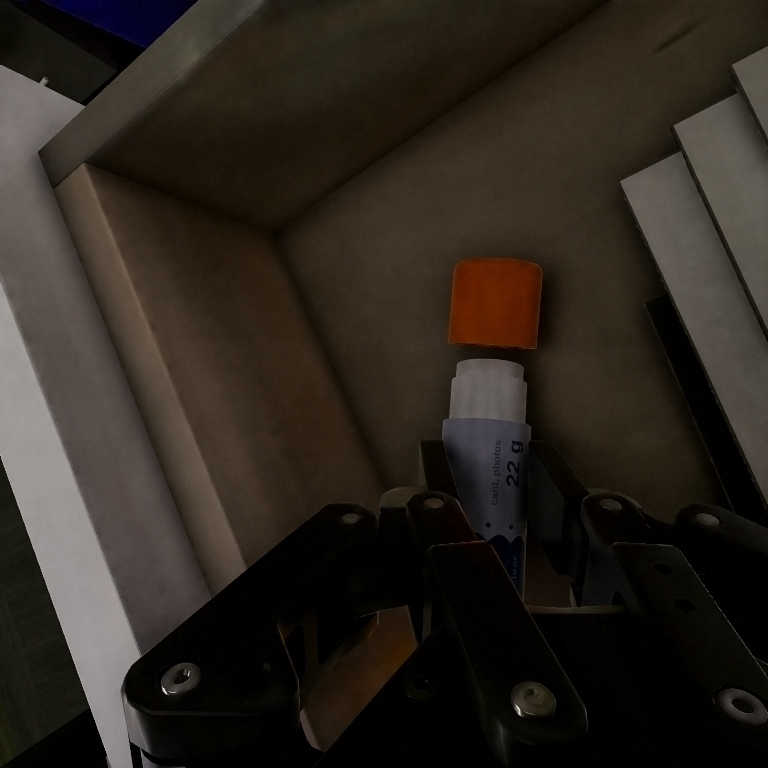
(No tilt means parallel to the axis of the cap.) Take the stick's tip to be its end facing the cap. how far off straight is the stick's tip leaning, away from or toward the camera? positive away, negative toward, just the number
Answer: +14°
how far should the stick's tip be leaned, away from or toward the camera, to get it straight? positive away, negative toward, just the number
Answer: -14°
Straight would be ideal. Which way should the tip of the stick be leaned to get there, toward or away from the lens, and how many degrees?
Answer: Toward the lens, 14°
